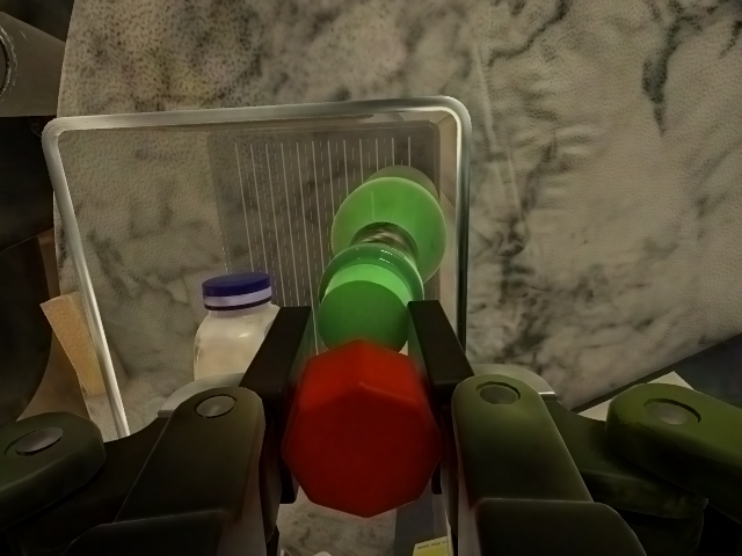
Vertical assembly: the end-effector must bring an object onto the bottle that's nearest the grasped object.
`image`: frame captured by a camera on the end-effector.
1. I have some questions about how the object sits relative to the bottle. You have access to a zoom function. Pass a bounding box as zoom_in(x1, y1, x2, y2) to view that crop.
zoom_in(220, 180, 560, 520)
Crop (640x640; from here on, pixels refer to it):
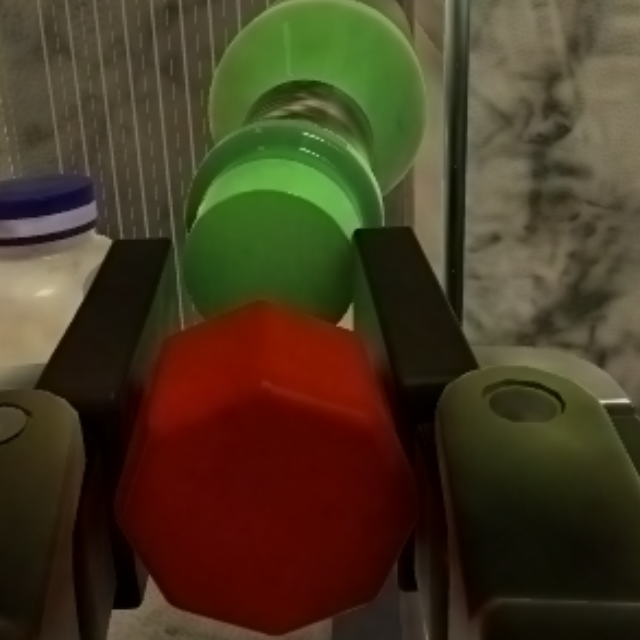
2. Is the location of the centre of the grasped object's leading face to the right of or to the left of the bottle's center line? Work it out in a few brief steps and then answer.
Leading end at (266, 422), bottle at (268, 272)
Gap along the axis ≈ 28.2 mm
Pushed straight on, it lands at (295, 291)
Its miss has a component of 30.9 px right
Scale that way ≈ 8.11 px/mm
Offset = 30.9 / 8.11 = 3.8 mm
Answer: right
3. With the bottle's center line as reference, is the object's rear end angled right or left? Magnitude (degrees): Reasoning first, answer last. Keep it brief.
Leading end at (266, 422)
10 mm back along its center line: (267, 492)
If it were straight, that would be at (251, 493)
The difference has a component of 15.4 px right
At about 12.45 px/mm, that's 15.4 / 12.45 = 1.2 mm
Its rear end leans asin(1.2 / 10) = 7° that way, so its leading end points left
Answer: right, 7°
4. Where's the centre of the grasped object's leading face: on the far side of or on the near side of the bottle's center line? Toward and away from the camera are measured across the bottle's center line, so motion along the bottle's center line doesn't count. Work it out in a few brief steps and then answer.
Leading end at (266, 422), bottle at (268, 272)
Gap along the axis ≈ 28.2 mm
Pushed straight on, it lands at (295, 291)
Its miss has a component of 10.7 px to the far side
Scale that way ≈ 7.35 px/mm
Offset = 10.7 / 7.35 = 1.5 mm
Answer: far side
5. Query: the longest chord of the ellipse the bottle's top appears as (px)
178 px
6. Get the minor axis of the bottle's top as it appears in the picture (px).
161 px
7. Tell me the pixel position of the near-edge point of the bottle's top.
(289, 191)
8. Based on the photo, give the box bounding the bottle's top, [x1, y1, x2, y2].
[181, 188, 356, 351]
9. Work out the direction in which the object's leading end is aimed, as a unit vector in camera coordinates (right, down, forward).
[-0.02, -0.30, 0.95]
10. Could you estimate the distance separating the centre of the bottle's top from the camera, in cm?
10.4 cm
